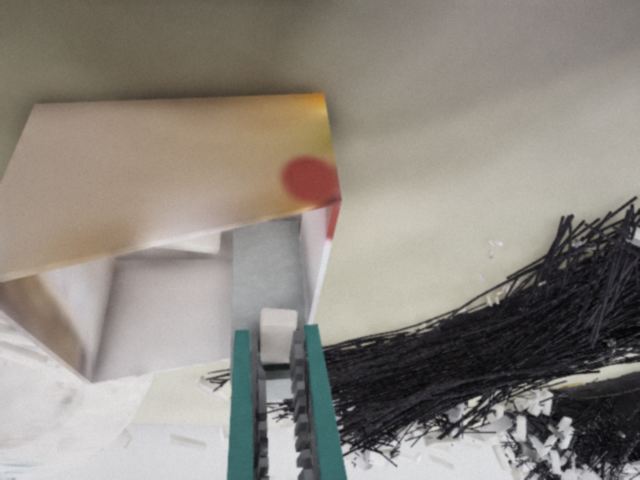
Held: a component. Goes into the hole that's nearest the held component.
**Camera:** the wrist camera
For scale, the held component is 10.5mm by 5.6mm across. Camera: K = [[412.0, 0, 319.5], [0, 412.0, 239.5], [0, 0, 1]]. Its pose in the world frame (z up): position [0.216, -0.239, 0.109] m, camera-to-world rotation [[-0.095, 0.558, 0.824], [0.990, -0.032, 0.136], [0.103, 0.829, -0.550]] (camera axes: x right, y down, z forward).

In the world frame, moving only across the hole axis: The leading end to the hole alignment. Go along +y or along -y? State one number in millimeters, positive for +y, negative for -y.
-0.2
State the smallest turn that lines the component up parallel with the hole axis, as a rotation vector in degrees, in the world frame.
[0, 1, 1]
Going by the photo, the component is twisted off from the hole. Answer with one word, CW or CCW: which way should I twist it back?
CCW
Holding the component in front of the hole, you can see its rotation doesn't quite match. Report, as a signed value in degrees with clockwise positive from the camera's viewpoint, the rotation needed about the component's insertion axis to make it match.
-7 degrees
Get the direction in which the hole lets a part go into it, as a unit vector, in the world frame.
[1.00, 0.00, 0.00]
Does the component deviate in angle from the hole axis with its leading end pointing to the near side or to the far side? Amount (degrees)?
1° to the near side
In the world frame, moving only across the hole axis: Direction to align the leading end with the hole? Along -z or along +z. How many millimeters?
1.6 mm +z
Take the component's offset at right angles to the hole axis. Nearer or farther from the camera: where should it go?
nearer
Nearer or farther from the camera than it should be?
farther
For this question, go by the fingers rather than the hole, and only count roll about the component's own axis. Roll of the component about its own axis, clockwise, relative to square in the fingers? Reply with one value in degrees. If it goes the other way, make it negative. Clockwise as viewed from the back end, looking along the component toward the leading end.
8
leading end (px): (276, 355)
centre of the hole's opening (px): (276, 360)
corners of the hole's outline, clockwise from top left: (258, 351), (292, 349), (293, 369), (258, 371)
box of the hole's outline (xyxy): [258, 349, 293, 371]
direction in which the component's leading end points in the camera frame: [-0.11, 0.57, 0.82]
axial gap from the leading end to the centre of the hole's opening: 0.7 mm
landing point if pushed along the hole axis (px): (276, 355)
